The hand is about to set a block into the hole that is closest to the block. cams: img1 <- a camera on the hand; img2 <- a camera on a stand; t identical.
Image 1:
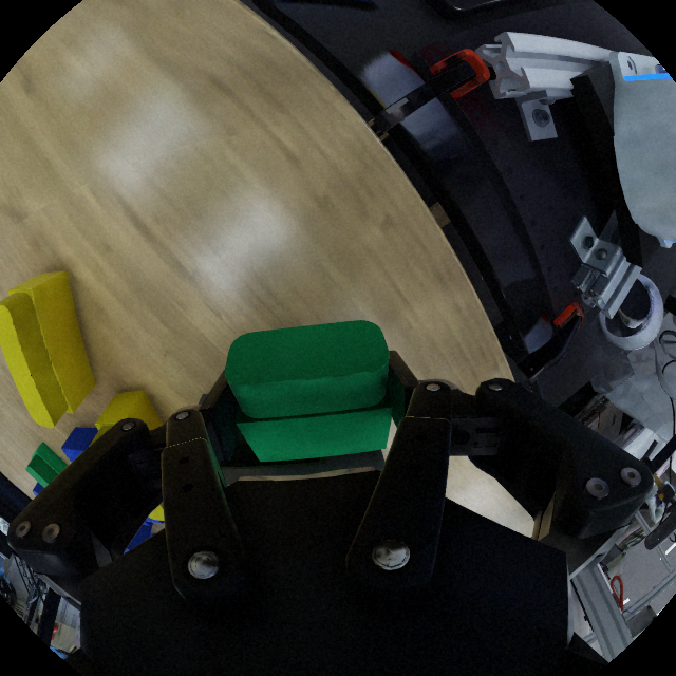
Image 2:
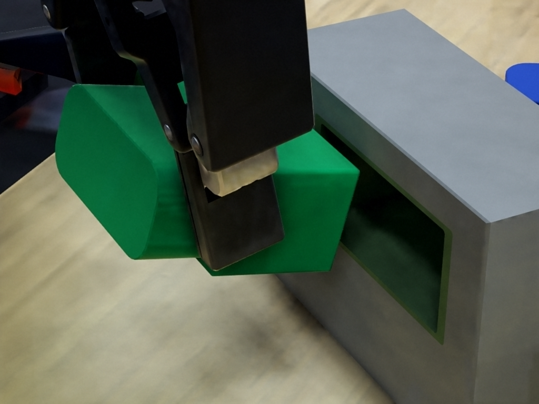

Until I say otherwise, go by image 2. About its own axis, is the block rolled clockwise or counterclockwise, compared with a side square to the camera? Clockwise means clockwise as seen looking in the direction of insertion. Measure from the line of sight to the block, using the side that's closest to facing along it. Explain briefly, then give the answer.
Across its leading end, its midline runs from (274, 217) to (302, 118)
Square to the camera, that would run from (288, 223) to (288, 113)
So it's rolled about 28° clockwise
Final answer: clockwise

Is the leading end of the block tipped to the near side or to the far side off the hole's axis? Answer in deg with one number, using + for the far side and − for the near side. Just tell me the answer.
+9

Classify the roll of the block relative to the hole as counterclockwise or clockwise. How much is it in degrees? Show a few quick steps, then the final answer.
Across its leading end, its midline runs from (274, 217) to (302, 118)
Matched to the hole, that would run from (275, 217) to (302, 118)
So it's rolled about 1° clockwise
Final answer: 1 deg clockwise

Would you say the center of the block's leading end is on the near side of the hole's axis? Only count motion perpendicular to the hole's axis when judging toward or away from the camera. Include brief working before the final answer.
Image 2: leading end at (288, 168), hole at (376, 224)
Image 1: leading end at (320, 430), hole at (260, 443)
Let g be the gap along the axis, d the offset away from image 2's camera, and s the offset downward in image 2
s ≈ -21.3 mm
In image 2 it looks 19.8 mm out along the axis: 0.89 g + 0.46 d + 0.01 s = 19.8
In image 1 it looks 31.1 mm across the axis (right is positive): 0.96 d - 0.28 s = 31.1
Solving: g = 9.0 mm, d = 26.2 mm
Final answer: no

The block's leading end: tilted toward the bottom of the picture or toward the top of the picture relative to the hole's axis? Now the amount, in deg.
11 deg down

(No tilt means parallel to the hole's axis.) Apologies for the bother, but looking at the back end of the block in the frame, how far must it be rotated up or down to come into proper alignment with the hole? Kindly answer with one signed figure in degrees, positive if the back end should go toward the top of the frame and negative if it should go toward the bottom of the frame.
-11°
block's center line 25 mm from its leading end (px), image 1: (314, 402)
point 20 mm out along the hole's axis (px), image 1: (251, 417)
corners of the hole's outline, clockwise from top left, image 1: (213, 426), (316, 419), (320, 461), (201, 467)
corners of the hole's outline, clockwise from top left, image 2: (321, 122), (445, 231), (436, 334), (317, 219)
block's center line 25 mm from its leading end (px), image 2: (212, 168)
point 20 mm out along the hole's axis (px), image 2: (312, 242)
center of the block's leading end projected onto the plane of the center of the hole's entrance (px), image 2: (316, 161)
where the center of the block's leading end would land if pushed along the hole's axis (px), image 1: (321, 441)
